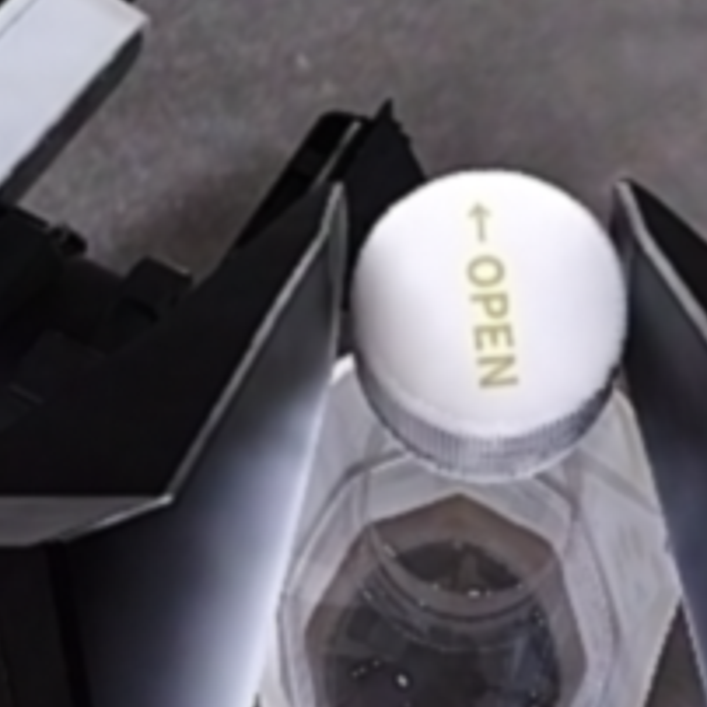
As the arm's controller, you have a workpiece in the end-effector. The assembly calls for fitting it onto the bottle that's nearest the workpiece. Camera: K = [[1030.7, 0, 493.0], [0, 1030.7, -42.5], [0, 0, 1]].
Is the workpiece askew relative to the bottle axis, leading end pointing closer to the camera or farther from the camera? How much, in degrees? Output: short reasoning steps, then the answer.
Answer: Leading end at (485, 344)
10 mm back along its center line: (489, 309)
If it were straight, that would be at (490, 311)
The difference has a component of 1.4 px farther from the camera
At about 8.98 px/mm, that's 1.4 / 8.98 = 0.2 mm
Its tail end leans asin(0.2 / 10) = 1° that way, so its leading end points closer to the camera
=> closer, 1°

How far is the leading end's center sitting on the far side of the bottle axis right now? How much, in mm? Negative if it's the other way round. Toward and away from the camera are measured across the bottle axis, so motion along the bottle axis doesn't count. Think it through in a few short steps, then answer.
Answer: Leading end at (485, 344), bottle at (474, 465)
Gap along the axis ≈ 2.5 mm
Pushed straight on, it lands at (484, 352)
Its miss has a component of 113.7 px farther from the camera
Scale that way ≈ 9.11 px/mm
Offset = 113.7 / 9.11 = 12.5 mm
=> 12.5

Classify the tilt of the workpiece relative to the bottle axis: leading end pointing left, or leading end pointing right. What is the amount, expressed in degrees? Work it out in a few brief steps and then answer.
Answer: Leading end at (485, 344)
10 mm back along its center line: (489, 309)
If it were straight, that would be at (490, 311)
The difference has a component of 0.8 px left
At about 9.17 px/mm, that's 0.8 / 9.17 = 0.1 mm
Its tail end leans asin(0.1 / 10) = 1° that way, so its leading end points right
=> right, 1°

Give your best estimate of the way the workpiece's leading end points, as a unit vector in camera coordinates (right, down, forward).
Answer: [-0.04, 0.66, 0.75]

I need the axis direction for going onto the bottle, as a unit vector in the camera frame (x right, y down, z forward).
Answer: [-0.05, 0.65, 0.76]
